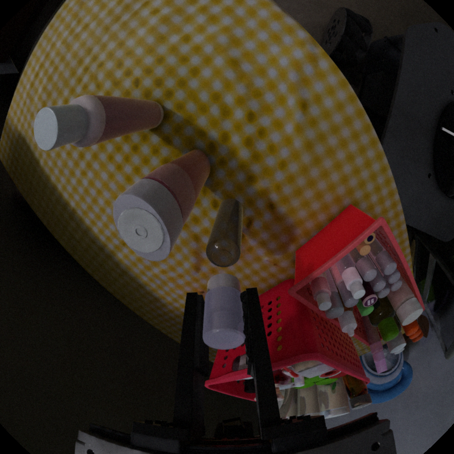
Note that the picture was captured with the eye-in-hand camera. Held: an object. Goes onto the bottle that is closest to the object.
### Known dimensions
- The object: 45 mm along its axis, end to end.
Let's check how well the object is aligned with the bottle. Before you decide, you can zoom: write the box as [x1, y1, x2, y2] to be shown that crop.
[130, 190, 290, 350]
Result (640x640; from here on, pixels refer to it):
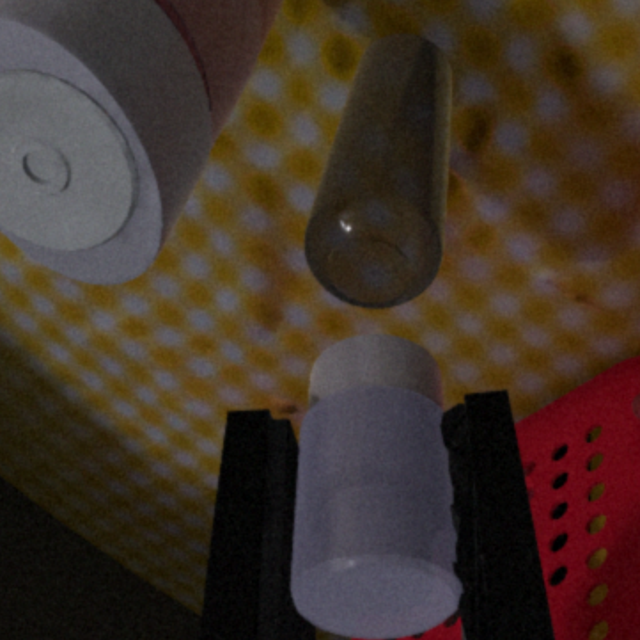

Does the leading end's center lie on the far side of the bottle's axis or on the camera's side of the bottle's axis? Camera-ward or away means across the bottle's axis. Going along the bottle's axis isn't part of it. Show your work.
Leading end at (375, 381), bottle at (368, 275)
Gap along the axis ≈ 32.2 mm
Pushed straight on, it lands at (392, 268)
Its miss has a component of 10.2 px towards the camera
Scale that way ≈ 3.72 px/mm
Offset = 10.2 / 3.72 = 2.7 mm
So: camera's side

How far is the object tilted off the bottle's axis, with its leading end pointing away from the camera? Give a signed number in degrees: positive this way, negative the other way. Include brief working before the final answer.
Leading end at (375, 381)
30 mm back along its center line: (376, 520)
If it were straight, that would be at (354, 521)
The difference has a component of 3.1 px towards the camera
At about 3.55 px/mm, that's 3.1 / 3.55 = 0.9 mm
Its tail end leans asin(0.9 / 30) = 2° that way, so its leading end points away from the camera
So: +2

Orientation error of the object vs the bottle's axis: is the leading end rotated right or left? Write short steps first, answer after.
Leading end at (375, 381)
30 mm back along its center line: (376, 520)
If it were straight, that would be at (354, 521)
The difference has a component of 20.8 px right
At about 6.64 px/mm, that's 20.8 / 6.64 = 3.1 mm
Its tail end leans asin(3.1 / 30) = 6° that way, so its leading end points left
So: left
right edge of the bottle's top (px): (411, 282)
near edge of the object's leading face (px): (384, 334)
